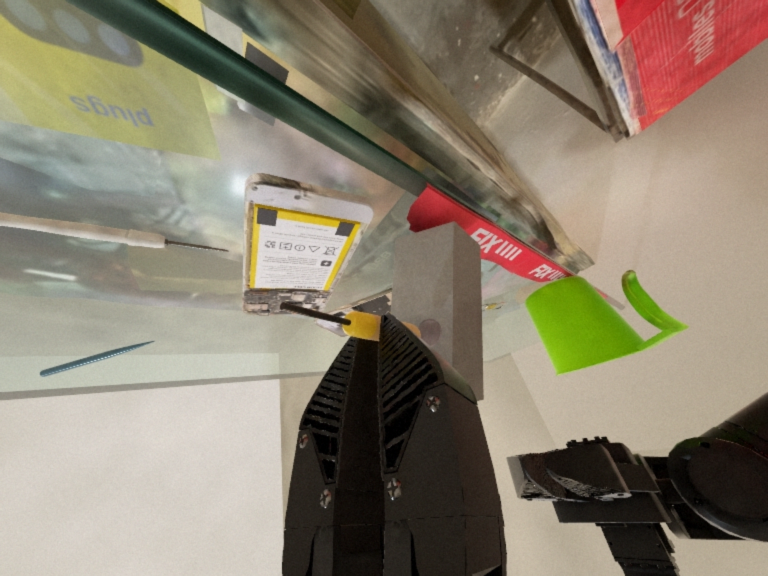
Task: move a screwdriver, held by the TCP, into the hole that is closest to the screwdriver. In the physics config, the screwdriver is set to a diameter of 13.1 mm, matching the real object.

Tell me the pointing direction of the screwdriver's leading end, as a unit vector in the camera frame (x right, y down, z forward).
[0.55, 0.24, 0.80]
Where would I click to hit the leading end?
[413, 335]
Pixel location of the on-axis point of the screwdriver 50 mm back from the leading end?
[365, 326]
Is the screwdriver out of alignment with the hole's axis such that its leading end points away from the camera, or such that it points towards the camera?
Away
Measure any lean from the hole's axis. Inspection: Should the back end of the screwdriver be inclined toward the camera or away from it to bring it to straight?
The back end should be inclined 8° away from the camera.
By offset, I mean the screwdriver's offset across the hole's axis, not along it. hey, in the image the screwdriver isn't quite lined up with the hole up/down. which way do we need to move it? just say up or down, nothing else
up
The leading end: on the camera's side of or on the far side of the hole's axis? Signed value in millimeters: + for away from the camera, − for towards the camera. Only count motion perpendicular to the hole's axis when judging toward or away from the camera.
+3
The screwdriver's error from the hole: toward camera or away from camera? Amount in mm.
Away from camera, 3 mm.
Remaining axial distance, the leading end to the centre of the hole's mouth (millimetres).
12 mm
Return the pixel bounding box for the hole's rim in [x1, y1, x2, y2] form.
[418, 320, 440, 345]
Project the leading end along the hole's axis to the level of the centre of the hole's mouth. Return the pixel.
[423, 336]
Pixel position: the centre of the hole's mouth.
[429, 332]
